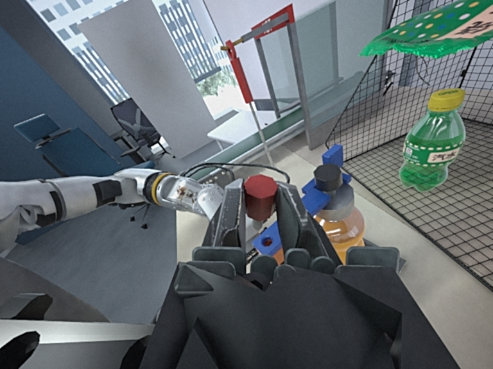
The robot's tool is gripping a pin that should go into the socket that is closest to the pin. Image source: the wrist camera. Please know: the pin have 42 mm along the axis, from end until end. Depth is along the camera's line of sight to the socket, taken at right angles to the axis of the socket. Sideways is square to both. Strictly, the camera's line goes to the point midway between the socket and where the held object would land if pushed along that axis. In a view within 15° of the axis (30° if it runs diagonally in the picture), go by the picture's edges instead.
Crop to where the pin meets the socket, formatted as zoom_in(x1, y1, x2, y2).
zoom_in(180, 180, 280, 280)
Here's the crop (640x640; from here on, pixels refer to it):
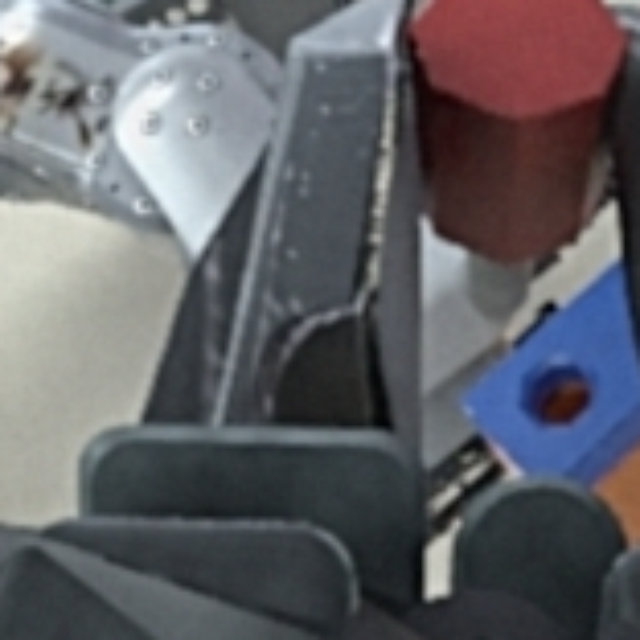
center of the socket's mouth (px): (558, 390)
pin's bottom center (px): (495, 307)
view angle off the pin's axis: 31°
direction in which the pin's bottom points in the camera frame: [0.00, 0.71, 0.70]
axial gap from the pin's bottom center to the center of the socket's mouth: 24.4 mm
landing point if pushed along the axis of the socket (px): (562, 417)
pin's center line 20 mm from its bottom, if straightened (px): (427, 195)
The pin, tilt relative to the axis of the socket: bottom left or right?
left
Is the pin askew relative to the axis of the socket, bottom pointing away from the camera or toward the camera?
away
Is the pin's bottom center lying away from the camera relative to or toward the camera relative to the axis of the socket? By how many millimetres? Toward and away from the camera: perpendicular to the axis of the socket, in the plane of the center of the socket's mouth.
3.4 mm toward
